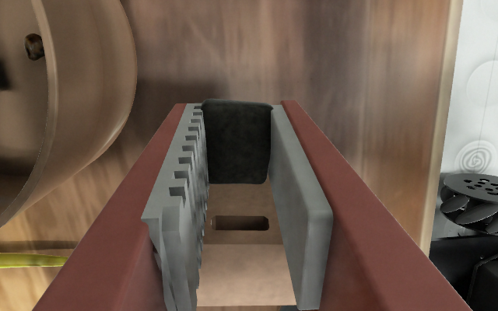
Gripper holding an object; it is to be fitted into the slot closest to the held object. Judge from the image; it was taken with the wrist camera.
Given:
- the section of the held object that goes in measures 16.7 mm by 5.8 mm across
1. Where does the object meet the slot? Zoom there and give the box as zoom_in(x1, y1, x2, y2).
zoom_in(110, 41, 380, 311)
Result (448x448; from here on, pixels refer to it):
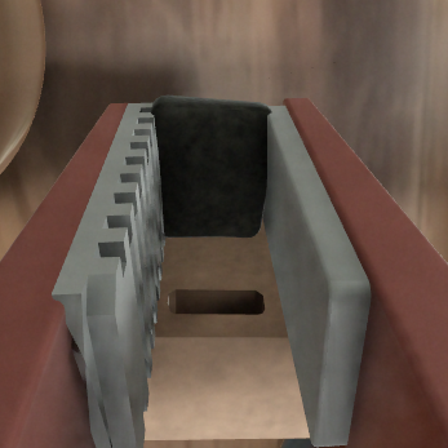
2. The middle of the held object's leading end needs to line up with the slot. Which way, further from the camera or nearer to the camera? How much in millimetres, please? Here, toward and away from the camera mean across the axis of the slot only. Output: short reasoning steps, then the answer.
Leading end at (208, 234), slot at (216, 301)
Gap along the axis ≈ 17.2 mm
Pushed straight in, it lands at (205, 318)
Its miss has a component of 16.7 px nearer to the camera
Scale that way ≈ 3.95 px/mm
Offset = 16.7 / 3.95 = 4.2 mm
=> further, 4.2 mm
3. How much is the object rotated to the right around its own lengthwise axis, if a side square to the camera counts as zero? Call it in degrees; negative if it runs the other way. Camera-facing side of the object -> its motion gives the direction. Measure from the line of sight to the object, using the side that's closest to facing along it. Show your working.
Across its leading end, its midline runs from (157, 233) to (258, 236)
Square to the camera, that would run from (157, 232) to (258, 237)
So it's rolled about 2° to the right
=> +2
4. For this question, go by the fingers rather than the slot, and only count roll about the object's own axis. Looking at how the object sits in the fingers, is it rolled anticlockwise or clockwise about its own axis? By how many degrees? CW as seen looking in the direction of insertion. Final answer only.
clockwise, 1°
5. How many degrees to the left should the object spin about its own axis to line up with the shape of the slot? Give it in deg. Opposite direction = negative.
0
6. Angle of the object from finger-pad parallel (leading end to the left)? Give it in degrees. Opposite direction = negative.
+4
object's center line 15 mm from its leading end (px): (213, 144)
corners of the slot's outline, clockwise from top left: (168, 289), (262, 290), (266, 314), (166, 314)
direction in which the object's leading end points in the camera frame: [-0.07, 0.89, 0.46]
